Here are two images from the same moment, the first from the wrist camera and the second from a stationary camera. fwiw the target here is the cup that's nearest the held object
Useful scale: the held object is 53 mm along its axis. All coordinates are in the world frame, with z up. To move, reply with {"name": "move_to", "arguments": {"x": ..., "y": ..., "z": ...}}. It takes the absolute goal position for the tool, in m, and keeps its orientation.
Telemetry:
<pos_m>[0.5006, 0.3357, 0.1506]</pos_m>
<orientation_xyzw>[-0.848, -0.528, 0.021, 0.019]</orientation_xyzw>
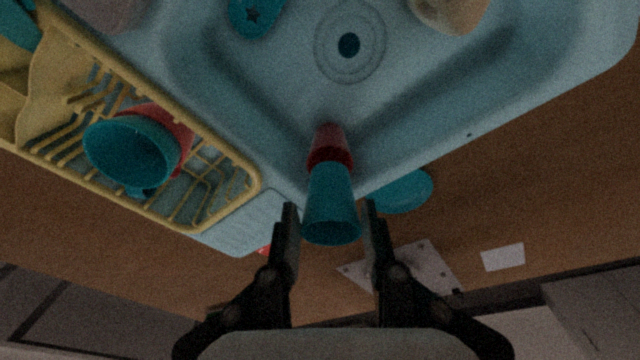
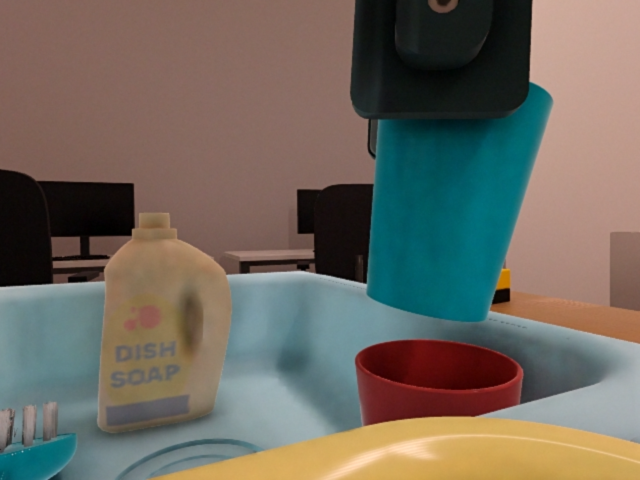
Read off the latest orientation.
[-0.848, -0.528, 0.021, 0.019]
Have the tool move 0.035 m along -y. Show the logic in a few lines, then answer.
Now at [0.5006, 0.3357, 0.1506]
Move by [0.0000, -0.0350, 0.0000]
x: 0.5006 + 0.0000 = 0.5006
y: 0.3357 - 0.0350 = 0.3007
z: 0.1506 + 0.0000 = 0.1506
Answer: {"name": "move_to", "arguments": {"x": 0.5006, "y": 0.3007, "z": 0.1506}}
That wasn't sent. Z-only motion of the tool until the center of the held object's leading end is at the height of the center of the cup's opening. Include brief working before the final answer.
Now at [0.5006, 0.3357, 0.1506]
Move by [0.0000, 0.0000, -0.0146]
x: 0.5006 + 0.0000 = 0.5006
y: 0.3357 + 0.0000 = 0.3357
z: 0.1506 - 0.0146 = 0.1360
Answer: {"name": "move_to", "arguments": {"x": 0.5006, "y": 0.3357, "z": 0.1360}}
